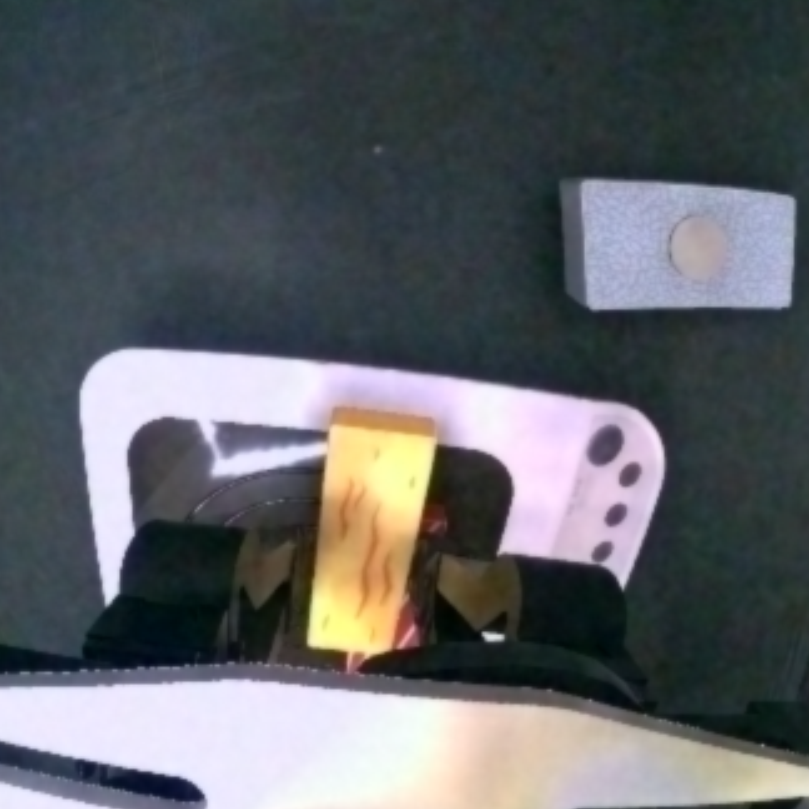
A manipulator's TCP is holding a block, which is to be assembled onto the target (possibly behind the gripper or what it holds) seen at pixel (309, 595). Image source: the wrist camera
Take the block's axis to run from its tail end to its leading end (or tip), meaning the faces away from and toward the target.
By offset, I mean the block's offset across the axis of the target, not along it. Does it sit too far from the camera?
No.

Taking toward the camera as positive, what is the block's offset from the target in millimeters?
34 mm

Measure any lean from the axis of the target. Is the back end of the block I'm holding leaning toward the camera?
No.

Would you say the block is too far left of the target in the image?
No

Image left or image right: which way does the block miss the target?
Image right
